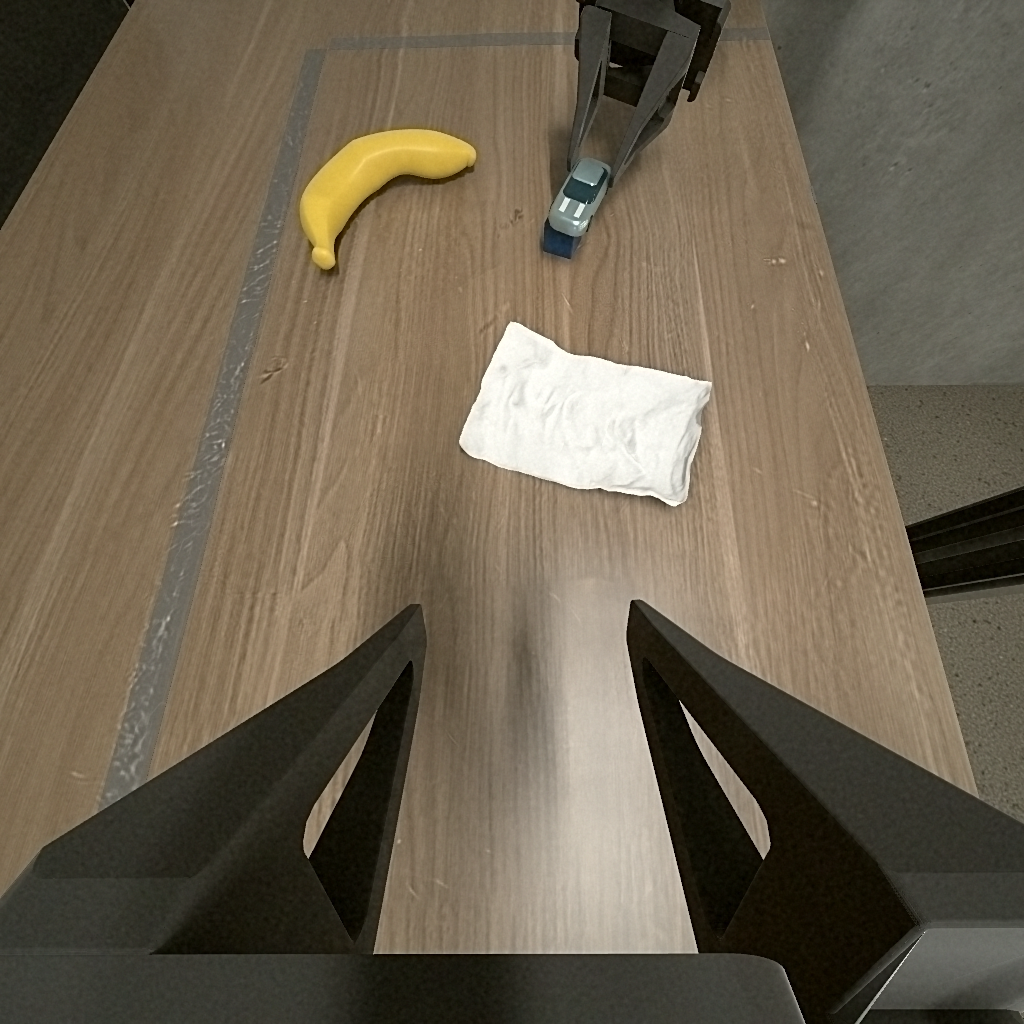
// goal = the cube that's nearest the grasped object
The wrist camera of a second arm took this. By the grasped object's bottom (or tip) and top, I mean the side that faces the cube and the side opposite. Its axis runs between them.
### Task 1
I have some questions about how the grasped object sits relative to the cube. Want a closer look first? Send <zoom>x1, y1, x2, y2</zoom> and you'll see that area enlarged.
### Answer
<zoom>520, 150, 640, 270</zoom>
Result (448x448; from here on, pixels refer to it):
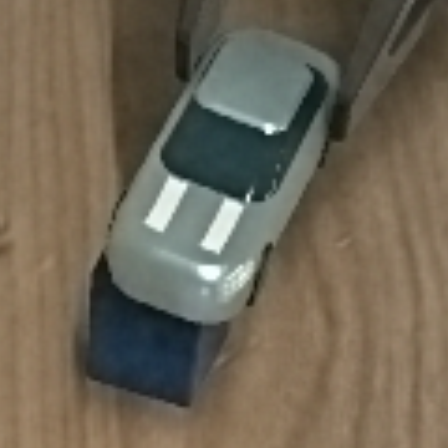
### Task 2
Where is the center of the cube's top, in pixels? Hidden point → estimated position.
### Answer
(167, 246)
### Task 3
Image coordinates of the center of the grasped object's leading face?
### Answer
(220, 205)
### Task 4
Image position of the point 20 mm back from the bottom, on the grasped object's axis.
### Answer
(242, 106)
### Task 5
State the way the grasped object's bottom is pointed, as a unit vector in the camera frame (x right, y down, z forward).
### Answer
[-0.06, 0.28, 0.96]
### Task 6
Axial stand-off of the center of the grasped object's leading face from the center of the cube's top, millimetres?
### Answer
3.5 mm
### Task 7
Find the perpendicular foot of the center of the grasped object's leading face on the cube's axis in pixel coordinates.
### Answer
(169, 229)
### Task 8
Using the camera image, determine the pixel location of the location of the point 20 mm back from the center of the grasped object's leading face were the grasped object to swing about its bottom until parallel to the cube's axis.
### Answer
(232, 102)
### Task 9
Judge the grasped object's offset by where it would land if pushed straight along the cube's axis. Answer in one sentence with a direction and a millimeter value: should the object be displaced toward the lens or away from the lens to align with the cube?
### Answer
It should be displaced 7.9 mm toward the lens.
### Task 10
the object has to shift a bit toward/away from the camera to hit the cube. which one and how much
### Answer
toward, 7.9 mm
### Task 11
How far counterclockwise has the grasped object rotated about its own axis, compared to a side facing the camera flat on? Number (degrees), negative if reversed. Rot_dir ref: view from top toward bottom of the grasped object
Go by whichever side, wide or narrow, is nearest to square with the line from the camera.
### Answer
-11.8
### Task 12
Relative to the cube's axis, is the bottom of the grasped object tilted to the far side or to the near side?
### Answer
far side
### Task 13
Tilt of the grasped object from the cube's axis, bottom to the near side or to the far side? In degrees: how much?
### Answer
far side, 1.9°
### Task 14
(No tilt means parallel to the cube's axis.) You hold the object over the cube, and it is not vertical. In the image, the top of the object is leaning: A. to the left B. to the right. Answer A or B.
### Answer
B
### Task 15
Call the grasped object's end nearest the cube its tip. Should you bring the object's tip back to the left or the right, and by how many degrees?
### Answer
The right, 5.5°
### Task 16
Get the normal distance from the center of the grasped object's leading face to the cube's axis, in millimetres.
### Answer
12.9 mm
